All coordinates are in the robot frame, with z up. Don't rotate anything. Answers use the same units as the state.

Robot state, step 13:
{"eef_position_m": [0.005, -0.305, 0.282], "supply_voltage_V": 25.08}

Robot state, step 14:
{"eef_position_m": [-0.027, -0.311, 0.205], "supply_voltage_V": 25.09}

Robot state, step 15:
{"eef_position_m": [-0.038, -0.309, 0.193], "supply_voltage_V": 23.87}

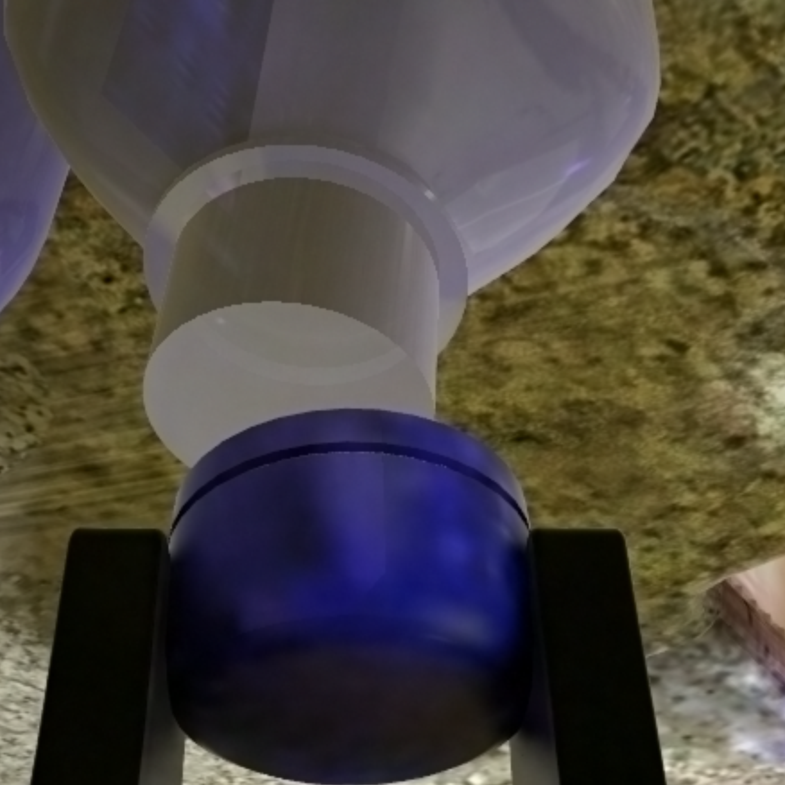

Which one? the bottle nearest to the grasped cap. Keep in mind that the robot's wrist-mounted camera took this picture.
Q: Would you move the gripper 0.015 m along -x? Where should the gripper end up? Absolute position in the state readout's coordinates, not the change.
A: [-0.053, -0.309, 0.193]
